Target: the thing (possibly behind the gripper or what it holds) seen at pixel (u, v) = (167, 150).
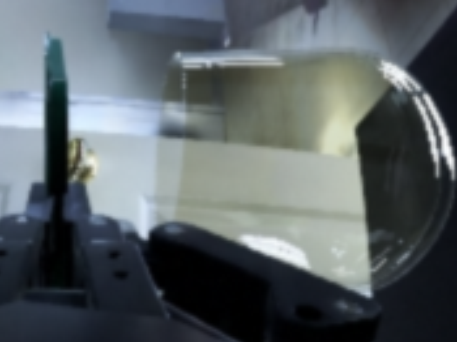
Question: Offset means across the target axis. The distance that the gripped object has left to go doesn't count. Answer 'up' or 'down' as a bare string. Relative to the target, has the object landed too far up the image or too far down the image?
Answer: down
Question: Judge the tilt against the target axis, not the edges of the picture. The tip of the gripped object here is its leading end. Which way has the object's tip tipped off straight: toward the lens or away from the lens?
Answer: Away from the lens, by 4°.
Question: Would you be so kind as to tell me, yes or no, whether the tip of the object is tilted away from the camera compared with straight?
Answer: Yes
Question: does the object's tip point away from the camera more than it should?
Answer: yes
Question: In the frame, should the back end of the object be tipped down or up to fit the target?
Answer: up
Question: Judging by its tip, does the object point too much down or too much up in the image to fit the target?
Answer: up
